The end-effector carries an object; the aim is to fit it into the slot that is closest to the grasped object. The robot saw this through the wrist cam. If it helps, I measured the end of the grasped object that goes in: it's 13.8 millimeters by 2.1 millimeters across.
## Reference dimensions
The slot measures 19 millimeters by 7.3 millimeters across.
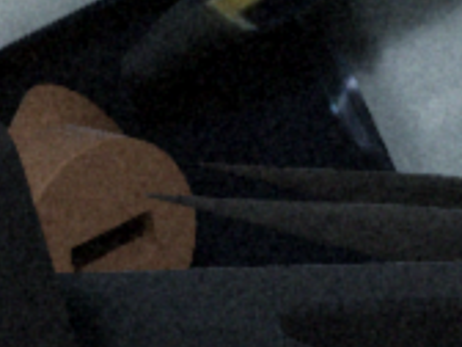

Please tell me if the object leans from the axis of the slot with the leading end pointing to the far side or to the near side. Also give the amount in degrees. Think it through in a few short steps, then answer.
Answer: Leading end at (173, 178)
30 mm back along its center line: (331, 203)
If it were straight, that would be at (313, 217)
The difference has a component of 14.6 px to the far side
At about 4.55 px/mm, that's 14.6 / 4.55 = 3.2 mm
Its tail end leans asin(3.2 / 30) = 6° that way, so its leading end points to the near side
=> near side, 6 degrees
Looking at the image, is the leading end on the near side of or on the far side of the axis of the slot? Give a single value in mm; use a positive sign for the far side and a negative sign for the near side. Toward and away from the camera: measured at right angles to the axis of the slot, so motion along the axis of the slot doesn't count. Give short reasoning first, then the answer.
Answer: Leading end at (173, 178), slot at (115, 246)
Gap along the axis ≈ 16.3 mm
Pushed straight in, it lands at (115, 162)
Its miss has a component of 27.7 px to the near side
Scale that way ≈ 4.31 px/mm
Offset = 27.7 / 4.31 = 6.4 mm
=> -6.4
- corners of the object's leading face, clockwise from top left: (144, 192), (198, 161), (199, 165), (145, 197)
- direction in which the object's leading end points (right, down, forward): [-0.74, -0.06, 0.67]
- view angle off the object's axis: 48 degrees
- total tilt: 8 degrees
